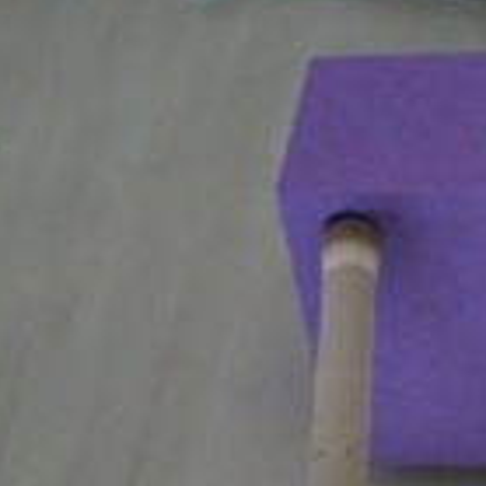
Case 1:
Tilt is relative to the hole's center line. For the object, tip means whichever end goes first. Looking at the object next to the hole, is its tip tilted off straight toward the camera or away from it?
Its tip is tilted off toward the camera.

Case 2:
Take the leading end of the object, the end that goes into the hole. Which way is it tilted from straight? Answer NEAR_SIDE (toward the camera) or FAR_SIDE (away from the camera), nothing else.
NEAR_SIDE

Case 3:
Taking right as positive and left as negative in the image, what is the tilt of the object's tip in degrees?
-4.9°

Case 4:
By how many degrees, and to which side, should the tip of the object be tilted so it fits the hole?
4.9° to the right

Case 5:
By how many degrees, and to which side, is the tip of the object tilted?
4.9° to the left

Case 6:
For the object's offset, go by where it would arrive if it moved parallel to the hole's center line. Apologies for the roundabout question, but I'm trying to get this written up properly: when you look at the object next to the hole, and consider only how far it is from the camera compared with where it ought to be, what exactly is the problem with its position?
It's too close to the camera

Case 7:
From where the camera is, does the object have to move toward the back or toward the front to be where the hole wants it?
back

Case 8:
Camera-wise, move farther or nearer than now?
Farther
